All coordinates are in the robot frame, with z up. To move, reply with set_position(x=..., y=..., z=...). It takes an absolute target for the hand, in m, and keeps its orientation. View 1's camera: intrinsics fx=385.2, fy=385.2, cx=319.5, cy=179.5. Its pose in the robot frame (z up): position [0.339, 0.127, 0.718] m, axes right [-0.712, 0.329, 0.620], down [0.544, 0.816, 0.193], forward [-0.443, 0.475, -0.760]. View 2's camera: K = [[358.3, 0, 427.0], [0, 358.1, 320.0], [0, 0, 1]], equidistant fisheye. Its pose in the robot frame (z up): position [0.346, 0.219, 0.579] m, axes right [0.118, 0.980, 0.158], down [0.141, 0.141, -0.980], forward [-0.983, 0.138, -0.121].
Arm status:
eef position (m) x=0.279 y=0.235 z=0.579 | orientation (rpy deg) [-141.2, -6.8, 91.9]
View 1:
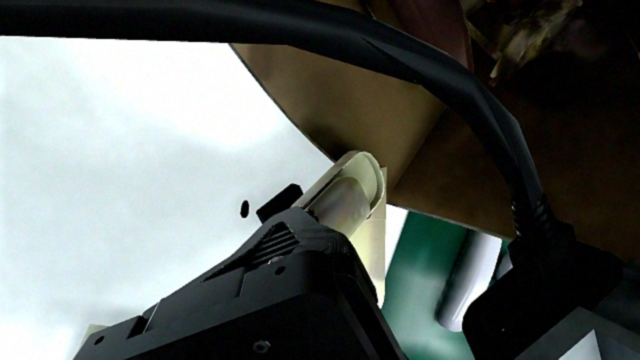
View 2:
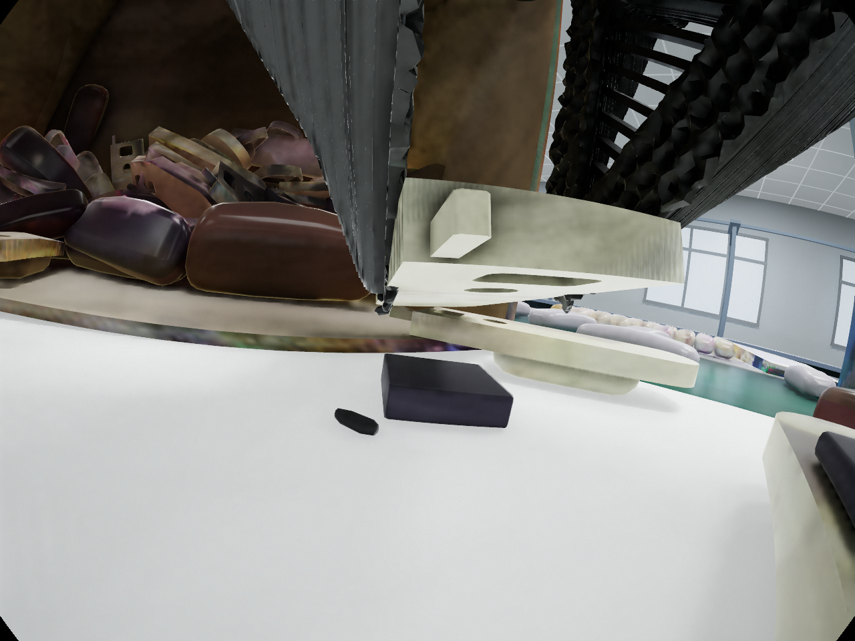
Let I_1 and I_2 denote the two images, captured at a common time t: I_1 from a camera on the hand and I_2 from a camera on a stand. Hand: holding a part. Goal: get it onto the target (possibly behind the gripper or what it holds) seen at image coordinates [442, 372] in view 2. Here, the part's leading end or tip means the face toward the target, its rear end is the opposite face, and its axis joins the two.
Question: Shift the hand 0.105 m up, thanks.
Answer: set_position(x=0.279, y=0.235, z=0.684)

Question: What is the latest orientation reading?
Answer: [-141.2, -6.8, 91.9]
